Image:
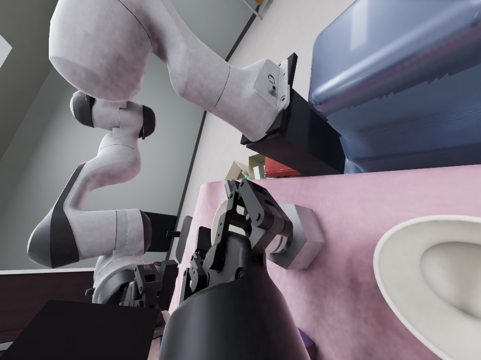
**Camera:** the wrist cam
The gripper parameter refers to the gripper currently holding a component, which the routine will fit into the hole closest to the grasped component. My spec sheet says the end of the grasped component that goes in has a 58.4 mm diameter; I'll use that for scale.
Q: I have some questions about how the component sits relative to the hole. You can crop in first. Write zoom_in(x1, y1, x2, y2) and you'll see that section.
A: zoom_in(190, 180, 310, 300)
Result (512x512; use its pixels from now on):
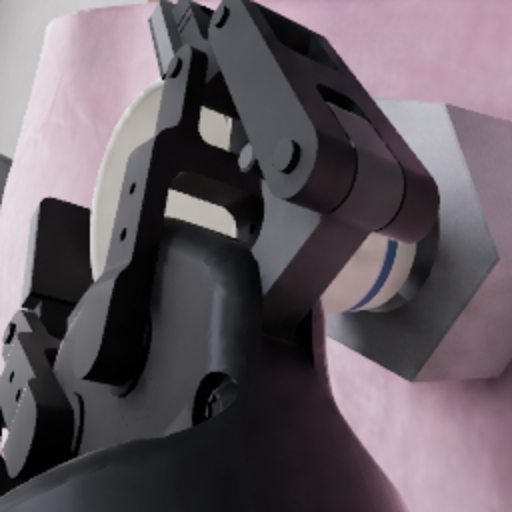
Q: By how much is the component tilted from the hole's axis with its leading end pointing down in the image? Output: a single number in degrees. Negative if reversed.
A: 1
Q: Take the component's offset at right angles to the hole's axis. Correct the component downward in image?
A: No
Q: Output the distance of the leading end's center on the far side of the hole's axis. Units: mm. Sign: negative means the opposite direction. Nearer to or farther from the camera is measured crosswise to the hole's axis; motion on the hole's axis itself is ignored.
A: 0.7
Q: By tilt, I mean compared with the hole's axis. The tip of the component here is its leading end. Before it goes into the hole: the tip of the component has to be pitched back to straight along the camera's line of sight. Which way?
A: Toward the lens
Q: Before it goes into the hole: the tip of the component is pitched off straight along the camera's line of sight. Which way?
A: Away from the lens
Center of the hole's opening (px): [369, 219]
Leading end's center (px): [354, 227]
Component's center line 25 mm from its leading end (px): [304, 221]
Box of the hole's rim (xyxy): [312, 135, 439, 311]
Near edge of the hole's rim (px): [439, 226]
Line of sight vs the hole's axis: 43°
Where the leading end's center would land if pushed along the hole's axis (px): [367, 229]
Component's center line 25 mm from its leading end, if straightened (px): [300, 221]
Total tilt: 4°
